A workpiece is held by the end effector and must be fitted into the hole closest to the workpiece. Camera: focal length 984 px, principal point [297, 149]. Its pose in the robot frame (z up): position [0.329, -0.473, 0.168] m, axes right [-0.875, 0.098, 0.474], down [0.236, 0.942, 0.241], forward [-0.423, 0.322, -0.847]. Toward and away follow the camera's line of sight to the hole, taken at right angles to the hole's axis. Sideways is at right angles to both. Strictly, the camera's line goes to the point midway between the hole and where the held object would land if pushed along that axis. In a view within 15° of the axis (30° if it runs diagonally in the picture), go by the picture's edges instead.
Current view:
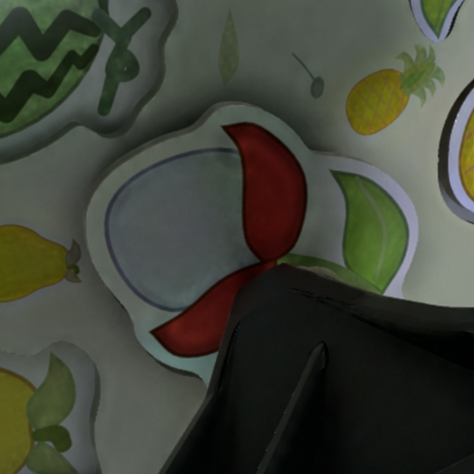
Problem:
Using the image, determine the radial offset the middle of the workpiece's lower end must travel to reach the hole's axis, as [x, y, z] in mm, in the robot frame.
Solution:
[-2.8, 4.8, 0.0]
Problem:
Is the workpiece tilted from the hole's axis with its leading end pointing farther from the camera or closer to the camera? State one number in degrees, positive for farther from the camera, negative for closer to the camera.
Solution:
+6
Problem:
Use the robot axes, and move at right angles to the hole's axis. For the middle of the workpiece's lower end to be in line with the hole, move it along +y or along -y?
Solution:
+y
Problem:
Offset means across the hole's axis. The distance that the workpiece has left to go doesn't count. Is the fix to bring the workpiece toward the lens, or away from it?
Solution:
Away from the lens, 5 mm.
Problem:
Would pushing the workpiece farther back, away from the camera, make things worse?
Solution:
No
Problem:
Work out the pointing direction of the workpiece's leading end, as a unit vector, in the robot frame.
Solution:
[-0.13, 0.04, -0.99]
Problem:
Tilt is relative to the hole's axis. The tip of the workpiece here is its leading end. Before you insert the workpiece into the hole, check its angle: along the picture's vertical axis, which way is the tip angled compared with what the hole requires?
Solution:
Up
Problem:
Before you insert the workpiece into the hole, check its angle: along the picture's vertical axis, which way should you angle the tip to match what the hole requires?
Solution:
Down
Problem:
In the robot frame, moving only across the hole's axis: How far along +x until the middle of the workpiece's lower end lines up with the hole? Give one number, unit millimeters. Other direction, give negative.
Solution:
-3
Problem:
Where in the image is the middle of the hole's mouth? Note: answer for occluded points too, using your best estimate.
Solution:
[275, 271]
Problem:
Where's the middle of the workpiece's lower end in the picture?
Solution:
[275, 264]
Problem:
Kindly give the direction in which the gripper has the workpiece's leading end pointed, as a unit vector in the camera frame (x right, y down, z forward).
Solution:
[-0.35, -0.23, 0.91]
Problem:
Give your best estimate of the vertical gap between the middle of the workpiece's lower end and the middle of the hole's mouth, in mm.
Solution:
6
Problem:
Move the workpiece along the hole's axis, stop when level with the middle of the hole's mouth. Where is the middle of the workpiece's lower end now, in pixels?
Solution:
[260, 253]
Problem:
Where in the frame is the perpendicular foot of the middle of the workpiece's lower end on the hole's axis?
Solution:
[290, 283]
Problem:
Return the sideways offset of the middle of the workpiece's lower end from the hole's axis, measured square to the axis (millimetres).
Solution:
6
